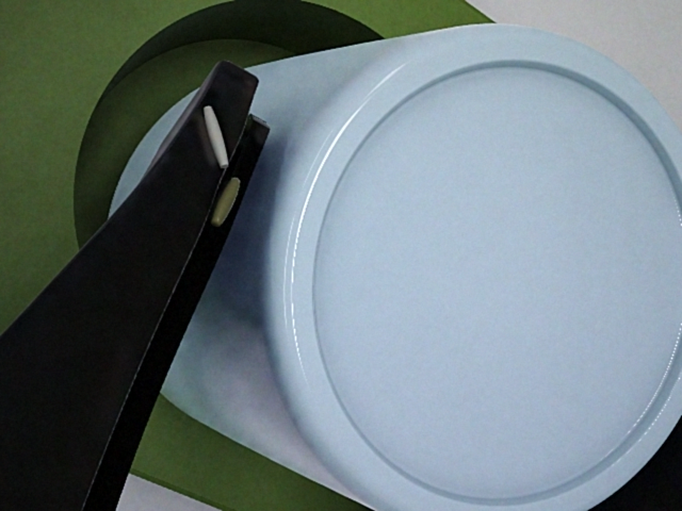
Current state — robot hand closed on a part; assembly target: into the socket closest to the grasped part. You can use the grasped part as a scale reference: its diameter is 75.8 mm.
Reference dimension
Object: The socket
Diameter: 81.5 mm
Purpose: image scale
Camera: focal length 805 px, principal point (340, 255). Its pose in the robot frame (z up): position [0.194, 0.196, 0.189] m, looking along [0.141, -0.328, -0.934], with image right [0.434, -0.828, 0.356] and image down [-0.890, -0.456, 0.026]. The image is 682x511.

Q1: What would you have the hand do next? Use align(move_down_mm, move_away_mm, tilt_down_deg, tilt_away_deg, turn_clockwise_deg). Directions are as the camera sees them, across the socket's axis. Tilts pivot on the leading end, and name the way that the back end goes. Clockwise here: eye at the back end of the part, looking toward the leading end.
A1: align(-10.3, -2.2, -1, 1, 0)

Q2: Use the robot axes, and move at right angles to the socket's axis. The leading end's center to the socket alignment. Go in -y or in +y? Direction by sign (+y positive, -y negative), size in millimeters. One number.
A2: 6.9

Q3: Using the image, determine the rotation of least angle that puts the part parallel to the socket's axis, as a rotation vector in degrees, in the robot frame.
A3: [0, 1, 0]

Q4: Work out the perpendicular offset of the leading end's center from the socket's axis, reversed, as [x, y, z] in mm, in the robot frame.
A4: [8.0, 6.9, 0.0]
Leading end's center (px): (298, 253)
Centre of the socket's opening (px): (285, 202)
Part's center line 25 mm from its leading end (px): (341, 259)
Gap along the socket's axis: 1.1 mm
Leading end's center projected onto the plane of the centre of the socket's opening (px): (297, 253)
